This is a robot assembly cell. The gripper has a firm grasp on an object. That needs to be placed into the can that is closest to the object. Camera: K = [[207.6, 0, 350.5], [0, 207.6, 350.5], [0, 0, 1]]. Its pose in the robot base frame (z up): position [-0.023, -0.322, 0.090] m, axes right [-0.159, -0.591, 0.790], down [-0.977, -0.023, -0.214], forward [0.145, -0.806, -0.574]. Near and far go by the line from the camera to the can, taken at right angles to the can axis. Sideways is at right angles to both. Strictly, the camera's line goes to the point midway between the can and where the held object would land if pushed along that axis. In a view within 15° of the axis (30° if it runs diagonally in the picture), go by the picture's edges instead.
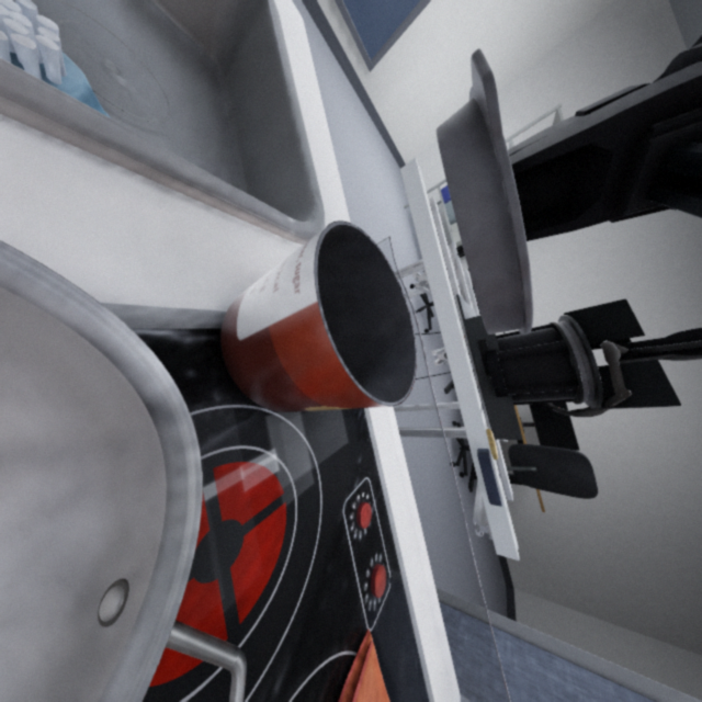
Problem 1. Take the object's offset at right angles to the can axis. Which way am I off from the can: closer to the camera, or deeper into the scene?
Deeper into the scene.

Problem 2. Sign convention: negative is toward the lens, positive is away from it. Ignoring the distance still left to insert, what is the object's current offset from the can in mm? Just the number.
15.2

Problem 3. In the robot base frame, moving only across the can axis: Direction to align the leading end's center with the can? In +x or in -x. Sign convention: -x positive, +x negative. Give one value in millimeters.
16.0

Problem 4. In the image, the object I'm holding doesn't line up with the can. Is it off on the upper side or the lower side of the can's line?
upper

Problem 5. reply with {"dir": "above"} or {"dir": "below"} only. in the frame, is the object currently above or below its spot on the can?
{"dir": "above"}

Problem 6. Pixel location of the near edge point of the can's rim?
(333, 341)

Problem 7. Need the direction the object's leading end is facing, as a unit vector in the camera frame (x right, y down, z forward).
[-0.80, 0.20, 0.57]

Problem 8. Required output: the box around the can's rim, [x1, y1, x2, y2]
[318, 225, 415, 401]

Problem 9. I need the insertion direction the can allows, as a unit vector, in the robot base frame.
[0.00, 0.00, -1.00]

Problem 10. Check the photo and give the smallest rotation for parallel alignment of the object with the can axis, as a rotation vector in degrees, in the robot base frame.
[0, 1, 0]

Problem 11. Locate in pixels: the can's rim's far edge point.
(405, 299)

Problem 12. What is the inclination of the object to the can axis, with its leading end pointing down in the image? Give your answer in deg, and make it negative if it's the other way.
-1

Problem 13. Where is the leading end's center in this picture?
(463, 244)

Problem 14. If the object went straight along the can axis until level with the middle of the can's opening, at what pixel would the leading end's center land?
(385, 280)

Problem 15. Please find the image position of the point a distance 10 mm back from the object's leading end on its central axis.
(500, 228)

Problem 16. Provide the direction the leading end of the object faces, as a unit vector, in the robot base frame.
[0.02, 0.01, -1.00]

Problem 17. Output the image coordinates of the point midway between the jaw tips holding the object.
(464, 213)

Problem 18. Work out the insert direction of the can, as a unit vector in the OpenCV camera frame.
[-0.79, 0.21, 0.57]

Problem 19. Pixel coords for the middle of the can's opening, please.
(381, 313)
